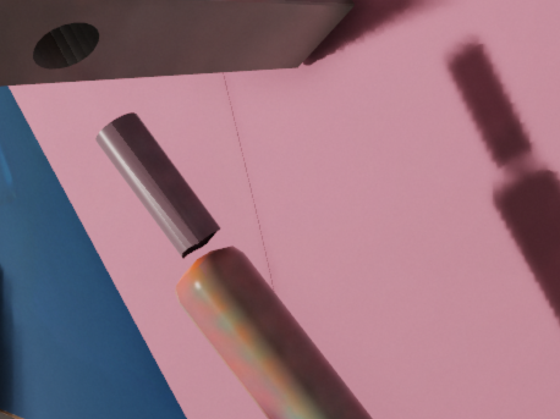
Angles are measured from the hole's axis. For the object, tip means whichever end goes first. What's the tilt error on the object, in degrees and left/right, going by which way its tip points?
9° left

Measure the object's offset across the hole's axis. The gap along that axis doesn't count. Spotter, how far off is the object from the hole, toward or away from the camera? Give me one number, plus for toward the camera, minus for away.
-7.4 mm

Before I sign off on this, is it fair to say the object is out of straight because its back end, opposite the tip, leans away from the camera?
Yes

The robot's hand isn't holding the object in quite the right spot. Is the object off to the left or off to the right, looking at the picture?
It's off to the right.
